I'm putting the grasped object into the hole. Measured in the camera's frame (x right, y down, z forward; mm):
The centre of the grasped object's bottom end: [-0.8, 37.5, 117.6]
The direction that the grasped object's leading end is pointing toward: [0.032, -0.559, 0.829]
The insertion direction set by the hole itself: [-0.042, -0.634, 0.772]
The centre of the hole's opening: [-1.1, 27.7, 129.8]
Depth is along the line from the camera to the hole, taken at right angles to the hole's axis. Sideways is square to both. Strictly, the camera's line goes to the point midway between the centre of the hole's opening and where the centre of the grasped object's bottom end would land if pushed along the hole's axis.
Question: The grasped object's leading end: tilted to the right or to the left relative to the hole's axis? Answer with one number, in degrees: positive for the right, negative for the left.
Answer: 4

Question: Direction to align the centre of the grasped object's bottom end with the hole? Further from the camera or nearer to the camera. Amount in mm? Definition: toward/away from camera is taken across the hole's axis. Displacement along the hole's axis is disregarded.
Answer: 0 mm

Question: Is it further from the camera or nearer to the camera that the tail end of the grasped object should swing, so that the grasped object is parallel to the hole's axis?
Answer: further
